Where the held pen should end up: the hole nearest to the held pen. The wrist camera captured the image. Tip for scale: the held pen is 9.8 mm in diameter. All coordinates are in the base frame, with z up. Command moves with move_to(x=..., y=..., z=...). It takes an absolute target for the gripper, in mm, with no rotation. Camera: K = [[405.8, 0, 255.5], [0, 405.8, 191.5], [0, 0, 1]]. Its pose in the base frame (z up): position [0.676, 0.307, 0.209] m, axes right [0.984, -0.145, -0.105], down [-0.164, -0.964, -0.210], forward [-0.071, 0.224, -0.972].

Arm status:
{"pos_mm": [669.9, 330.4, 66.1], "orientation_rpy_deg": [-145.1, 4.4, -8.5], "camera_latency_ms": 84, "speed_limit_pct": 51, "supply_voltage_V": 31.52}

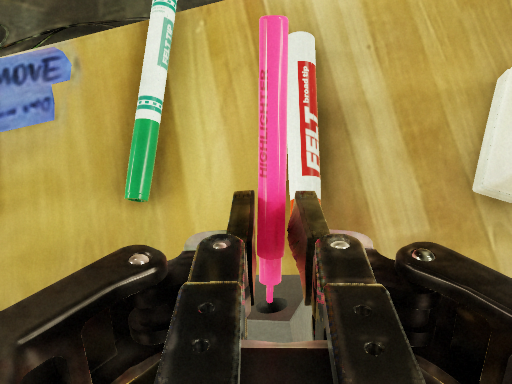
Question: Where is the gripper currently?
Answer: [669.9, 330.4, 66.1]

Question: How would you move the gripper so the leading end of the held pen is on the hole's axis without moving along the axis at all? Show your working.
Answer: Now at [669.9, 330.4, 66.1]
Move by [0.4, 0.9, -2.2]
x: 669.9 + 0.4 = 670.3
y: 330.4 + 0.9 = 331.3
z: 66.1 - 2.2 = 63.9
Answer: move_to(x=670.3, y=331.3, z=63.9)

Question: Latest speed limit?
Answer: 51%
